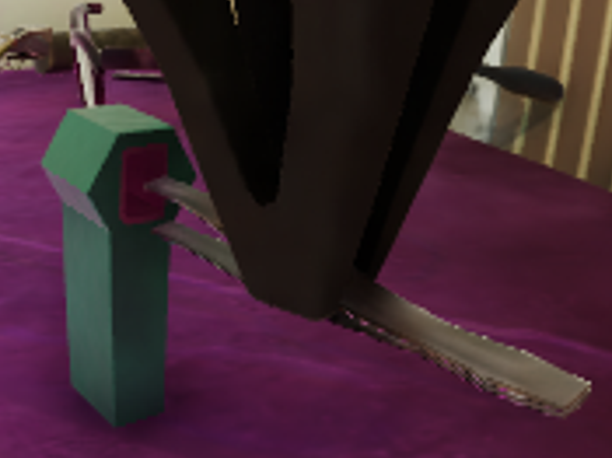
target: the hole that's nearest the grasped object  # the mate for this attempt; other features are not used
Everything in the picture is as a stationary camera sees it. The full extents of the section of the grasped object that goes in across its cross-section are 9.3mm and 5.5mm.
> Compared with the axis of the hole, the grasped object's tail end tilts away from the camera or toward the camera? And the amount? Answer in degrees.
Away, 1°

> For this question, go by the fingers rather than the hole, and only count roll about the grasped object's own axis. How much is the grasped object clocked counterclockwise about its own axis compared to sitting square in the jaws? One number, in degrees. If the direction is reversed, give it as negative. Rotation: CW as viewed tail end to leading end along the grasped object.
11

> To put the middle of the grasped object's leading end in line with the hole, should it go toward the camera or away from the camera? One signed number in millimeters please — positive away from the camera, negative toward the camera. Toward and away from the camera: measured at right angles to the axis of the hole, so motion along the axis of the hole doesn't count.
-3.0

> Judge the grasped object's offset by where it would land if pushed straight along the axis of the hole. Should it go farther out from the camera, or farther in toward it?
Farther in toward the camera, 3.0 mm.
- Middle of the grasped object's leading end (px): [157, 204]
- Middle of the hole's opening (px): [144, 184]
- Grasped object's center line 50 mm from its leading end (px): [372, 308]
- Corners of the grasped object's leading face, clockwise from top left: [141, 184], [166, 174], [172, 223], [148, 233]
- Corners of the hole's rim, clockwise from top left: [125, 154], [165, 149], [162, 212], [123, 219]
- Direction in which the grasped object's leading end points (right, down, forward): [-0.70, -0.36, 0.61]
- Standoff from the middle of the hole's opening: 1.9 mm
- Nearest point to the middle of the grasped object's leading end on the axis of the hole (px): [149, 187]
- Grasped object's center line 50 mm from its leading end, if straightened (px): [361, 321]
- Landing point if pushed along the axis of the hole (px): [151, 200]
